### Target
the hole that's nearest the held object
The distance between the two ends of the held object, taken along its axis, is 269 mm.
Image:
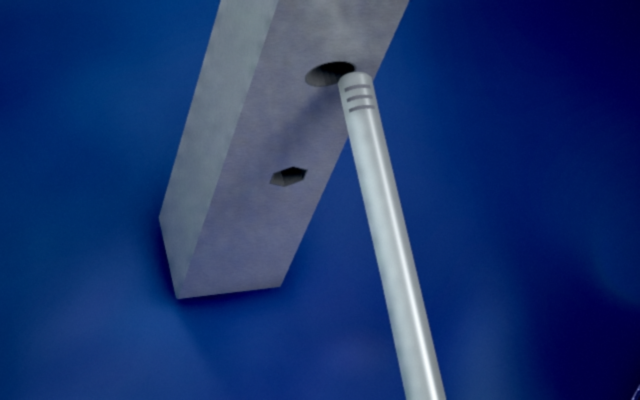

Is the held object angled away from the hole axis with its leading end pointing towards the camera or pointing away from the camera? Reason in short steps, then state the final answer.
If it were straight, the held object would be seen about 60° from end-on
It's seen about 65° from end-on
Its tail end leans 65 - 60 = 5° away from the camera, so its leading end points towards the camera
=> Towards
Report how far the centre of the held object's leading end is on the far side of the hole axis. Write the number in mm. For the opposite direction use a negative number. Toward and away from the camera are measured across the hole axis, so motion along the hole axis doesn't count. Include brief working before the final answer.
Leading end at (353, 76), hole at (330, 73)
Gap along the axis ≈ 3.0 mm
Pushed straight in, it lands at (350, 66)
Its miss has a component of 1.7 px towards the camera
Scale that way ≈ 2.18 px/mm
Offset = 1.7 / 2.18 = 0.8 mm
=> -0.8
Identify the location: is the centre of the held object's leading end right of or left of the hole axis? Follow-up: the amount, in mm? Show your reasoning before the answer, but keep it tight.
Leading end at (353, 76), hole at (330, 73)
Gap along the axis ≈ 3.0 mm
Pushed straight in, it lands at (350, 66)
Its miss has a component of 21.2 px right
Scale that way ≈ 4.32 px/mm
Offset = 21.2 / 4.32 = 4.9 mm
=> 4.9 mm right
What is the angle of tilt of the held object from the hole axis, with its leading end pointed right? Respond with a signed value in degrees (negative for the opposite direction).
+1
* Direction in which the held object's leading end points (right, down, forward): [-0.22, -0.91, 0.36]
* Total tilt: 5°
